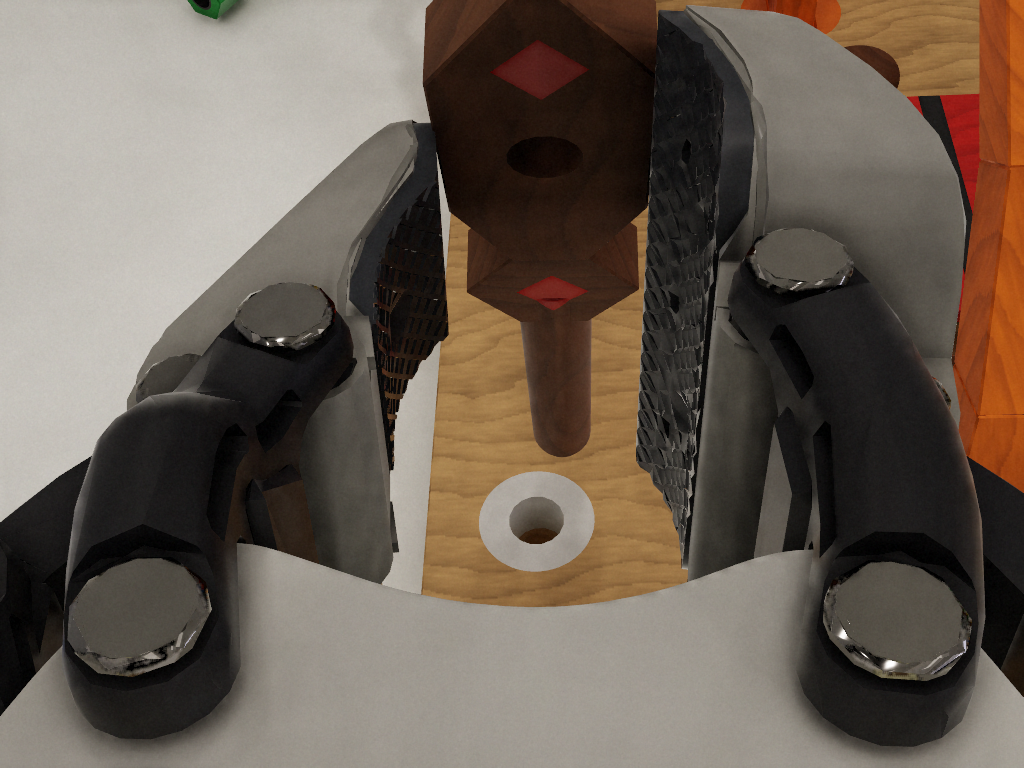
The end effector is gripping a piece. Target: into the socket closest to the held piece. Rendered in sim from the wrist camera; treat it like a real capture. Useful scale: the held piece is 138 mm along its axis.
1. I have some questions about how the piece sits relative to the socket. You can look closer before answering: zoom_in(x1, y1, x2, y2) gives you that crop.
zoom_in(340, 260, 730, 650)
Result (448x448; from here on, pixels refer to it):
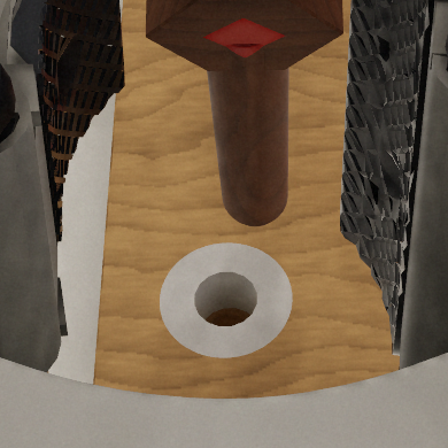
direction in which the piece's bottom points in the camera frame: [0.06, 0.37, 0.93]
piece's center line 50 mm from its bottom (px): [248, 81]

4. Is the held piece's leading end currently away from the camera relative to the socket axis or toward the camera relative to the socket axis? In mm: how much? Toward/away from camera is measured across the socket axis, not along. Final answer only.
away, 4.6 mm

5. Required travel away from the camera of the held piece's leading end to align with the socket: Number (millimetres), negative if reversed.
-4.6

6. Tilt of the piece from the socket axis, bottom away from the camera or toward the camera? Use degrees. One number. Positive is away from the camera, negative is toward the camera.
15

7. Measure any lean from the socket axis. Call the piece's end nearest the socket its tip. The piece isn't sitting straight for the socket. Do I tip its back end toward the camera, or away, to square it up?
Away
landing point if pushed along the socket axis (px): [260, 274]
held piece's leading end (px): [255, 202]
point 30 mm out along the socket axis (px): [215, 204]
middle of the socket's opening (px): [225, 298]
